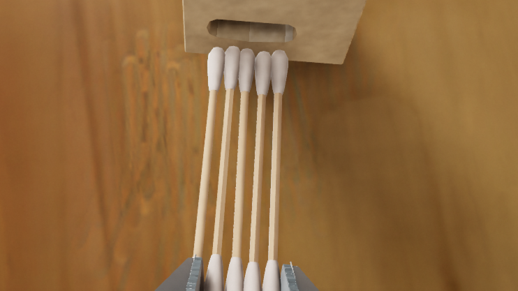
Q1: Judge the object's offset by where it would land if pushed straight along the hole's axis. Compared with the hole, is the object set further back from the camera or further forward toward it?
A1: Further forward
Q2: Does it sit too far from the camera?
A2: No.
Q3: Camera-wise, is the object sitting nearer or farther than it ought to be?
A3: nearer
